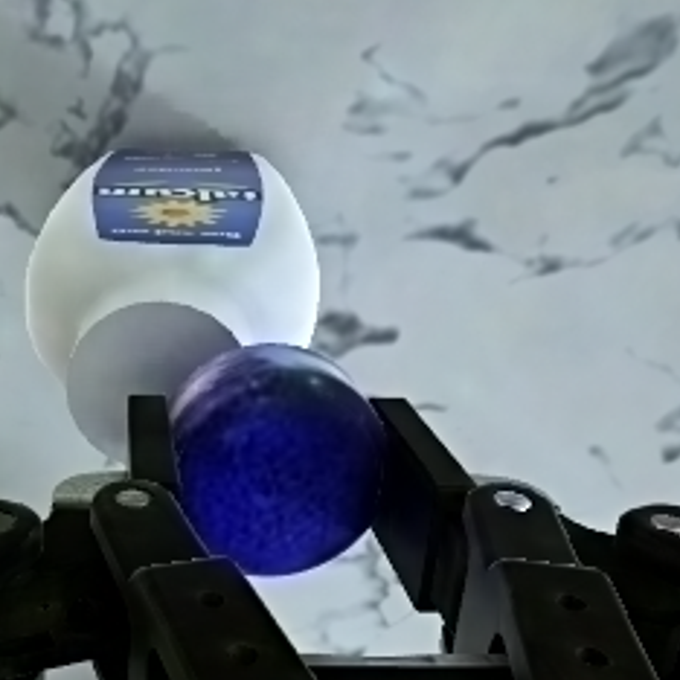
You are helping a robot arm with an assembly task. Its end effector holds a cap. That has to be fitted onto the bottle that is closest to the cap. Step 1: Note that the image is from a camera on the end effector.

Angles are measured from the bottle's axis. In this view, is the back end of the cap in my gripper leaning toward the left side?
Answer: No

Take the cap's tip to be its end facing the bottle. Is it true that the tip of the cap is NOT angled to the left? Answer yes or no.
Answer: no

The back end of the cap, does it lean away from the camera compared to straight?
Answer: No

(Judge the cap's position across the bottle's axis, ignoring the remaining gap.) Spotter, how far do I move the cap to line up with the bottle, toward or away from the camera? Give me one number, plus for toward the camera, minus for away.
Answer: +7 mm

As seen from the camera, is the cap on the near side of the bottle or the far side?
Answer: far
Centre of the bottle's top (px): (158, 390)
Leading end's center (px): (262, 443)
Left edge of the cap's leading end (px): (154, 447)
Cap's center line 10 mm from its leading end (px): (272, 467)
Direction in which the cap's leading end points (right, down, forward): [-0.02, -0.36, 0.93]
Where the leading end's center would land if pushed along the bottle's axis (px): (260, 424)
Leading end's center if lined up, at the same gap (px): (155, 408)
